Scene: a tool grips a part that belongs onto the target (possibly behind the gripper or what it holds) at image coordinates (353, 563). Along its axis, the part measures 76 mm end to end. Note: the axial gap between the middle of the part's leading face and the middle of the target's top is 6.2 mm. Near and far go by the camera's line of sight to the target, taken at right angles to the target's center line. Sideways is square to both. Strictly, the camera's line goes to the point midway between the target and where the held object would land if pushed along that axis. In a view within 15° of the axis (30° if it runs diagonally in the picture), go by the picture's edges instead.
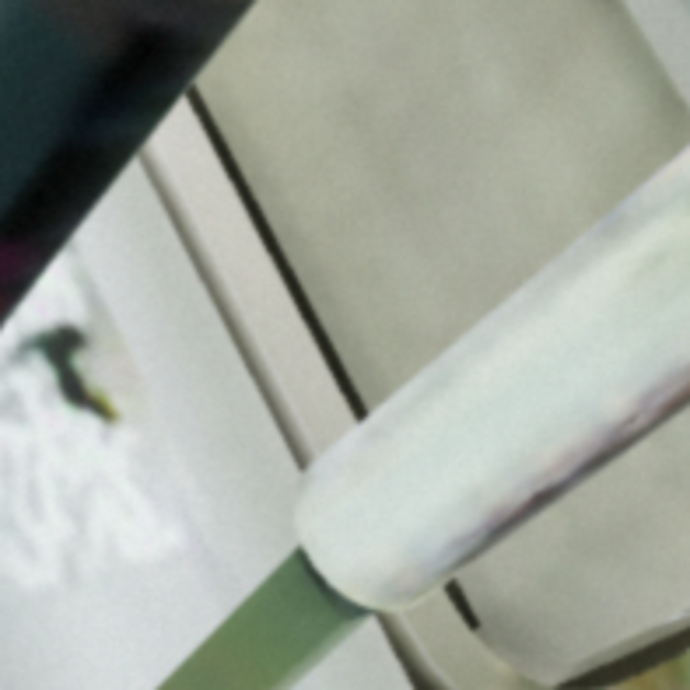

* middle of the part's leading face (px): [367, 531]
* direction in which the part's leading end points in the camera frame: [-0.62, 0.51, 0.60]
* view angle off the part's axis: 46 deg
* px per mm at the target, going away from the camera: 10.3
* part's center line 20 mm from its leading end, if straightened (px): [527, 392]
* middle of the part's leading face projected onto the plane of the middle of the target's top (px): [323, 569]
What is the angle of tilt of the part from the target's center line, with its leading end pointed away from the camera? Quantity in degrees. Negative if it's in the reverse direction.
-4
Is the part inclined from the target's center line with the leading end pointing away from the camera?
no
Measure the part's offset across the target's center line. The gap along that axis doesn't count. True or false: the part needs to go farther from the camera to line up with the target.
True
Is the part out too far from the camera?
No
